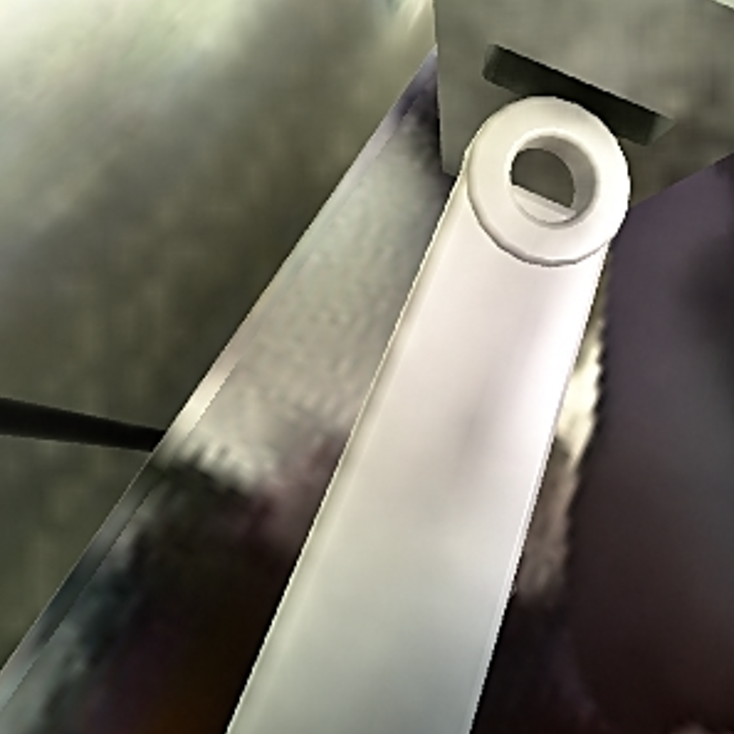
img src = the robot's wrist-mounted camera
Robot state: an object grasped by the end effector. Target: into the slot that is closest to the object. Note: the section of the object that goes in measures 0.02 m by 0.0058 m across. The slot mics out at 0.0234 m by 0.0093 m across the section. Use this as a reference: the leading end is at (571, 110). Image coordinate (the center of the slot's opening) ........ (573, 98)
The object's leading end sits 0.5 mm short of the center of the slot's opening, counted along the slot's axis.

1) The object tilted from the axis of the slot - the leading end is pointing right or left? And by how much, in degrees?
left, 1°
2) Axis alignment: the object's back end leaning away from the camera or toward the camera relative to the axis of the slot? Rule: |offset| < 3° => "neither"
neither
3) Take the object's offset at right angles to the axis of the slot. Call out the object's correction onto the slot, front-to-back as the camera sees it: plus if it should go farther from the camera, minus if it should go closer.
-2 mm
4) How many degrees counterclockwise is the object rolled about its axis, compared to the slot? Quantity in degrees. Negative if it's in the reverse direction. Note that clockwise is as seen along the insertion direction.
-9
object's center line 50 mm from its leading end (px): (406, 575)
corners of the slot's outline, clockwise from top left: (487, 40), (678, 121), (646, 147), (481, 78)
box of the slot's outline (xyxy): [481, 40, 678, 147]
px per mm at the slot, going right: 8.2
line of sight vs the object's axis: 63°
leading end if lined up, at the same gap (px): (572, 102)
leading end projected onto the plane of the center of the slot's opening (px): (572, 107)
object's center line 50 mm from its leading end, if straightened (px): (397, 571)
